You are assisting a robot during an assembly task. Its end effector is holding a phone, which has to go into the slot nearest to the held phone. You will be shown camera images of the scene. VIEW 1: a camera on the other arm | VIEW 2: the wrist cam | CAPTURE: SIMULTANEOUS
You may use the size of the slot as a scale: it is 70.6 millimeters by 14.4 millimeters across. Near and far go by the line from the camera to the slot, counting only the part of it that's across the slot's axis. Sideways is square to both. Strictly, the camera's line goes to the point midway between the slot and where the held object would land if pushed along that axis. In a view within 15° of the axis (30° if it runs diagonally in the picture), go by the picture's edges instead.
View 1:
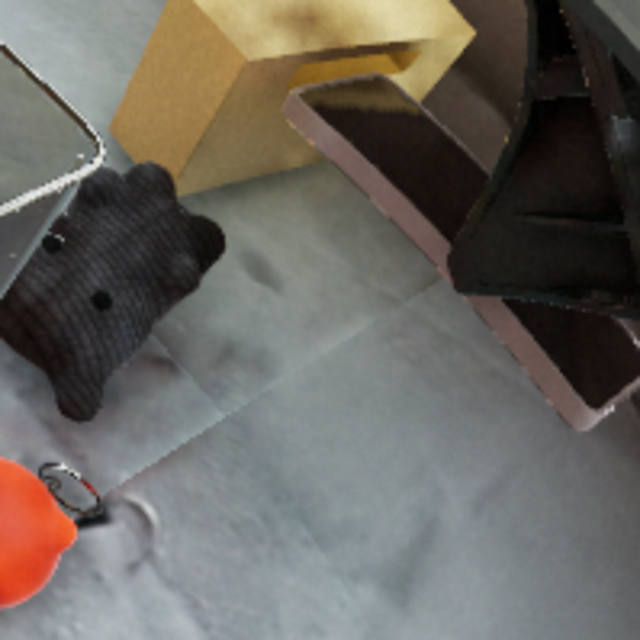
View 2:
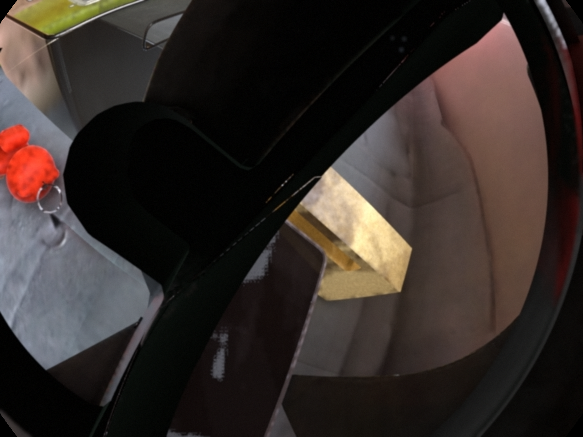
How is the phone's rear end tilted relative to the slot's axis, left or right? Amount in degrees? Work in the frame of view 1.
11° right
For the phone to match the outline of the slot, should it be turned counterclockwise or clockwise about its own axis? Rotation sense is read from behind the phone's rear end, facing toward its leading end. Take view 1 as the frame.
counterclockwise
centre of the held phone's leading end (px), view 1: [329, 87]
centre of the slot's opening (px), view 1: [356, 68]
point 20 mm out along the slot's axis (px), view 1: [392, 111]
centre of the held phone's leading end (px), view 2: [283, 223]
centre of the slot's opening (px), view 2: [312, 235]
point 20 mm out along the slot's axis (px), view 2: [296, 262]
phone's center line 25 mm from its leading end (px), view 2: [267, 258]
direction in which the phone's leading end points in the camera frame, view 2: [0.31, -0.71, 0.63]
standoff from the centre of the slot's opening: 4.3 mm
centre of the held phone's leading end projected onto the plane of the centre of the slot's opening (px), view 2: [287, 217]
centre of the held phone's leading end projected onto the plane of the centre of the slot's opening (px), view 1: [321, 78]
